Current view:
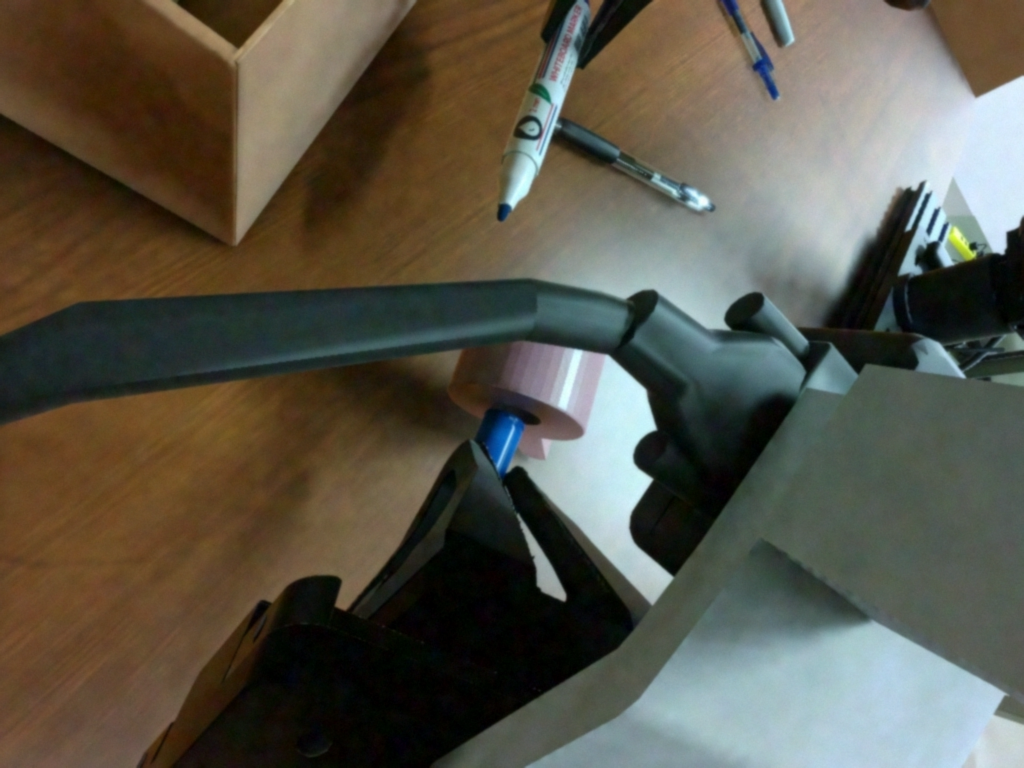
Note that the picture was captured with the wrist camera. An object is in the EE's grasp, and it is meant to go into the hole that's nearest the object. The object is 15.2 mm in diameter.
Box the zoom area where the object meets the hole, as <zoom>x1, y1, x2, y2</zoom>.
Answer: <zoom>440, 350, 580, 490</zoom>
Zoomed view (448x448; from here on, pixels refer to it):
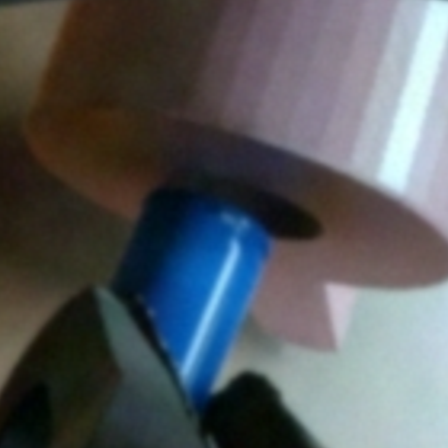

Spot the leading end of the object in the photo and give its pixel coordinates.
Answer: (207, 223)

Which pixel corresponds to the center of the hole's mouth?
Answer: (239, 206)

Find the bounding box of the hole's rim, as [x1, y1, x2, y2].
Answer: [155, 170, 323, 240]

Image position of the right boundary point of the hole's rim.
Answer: (322, 234)

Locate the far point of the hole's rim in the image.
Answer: (231, 227)

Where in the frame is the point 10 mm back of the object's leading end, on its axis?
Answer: (173, 302)

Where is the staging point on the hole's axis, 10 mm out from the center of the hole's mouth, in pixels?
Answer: (212, 289)

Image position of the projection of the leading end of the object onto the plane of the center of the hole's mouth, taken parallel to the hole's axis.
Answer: (218, 189)

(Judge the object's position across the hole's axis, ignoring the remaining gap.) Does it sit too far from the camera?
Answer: No.

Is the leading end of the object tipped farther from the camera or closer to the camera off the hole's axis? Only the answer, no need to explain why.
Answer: Farther

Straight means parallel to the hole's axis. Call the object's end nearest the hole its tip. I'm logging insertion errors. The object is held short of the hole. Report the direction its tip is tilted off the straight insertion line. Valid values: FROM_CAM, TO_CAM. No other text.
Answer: FROM_CAM

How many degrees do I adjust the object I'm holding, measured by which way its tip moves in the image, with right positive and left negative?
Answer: -4°

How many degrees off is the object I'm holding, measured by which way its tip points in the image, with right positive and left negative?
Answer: 4°
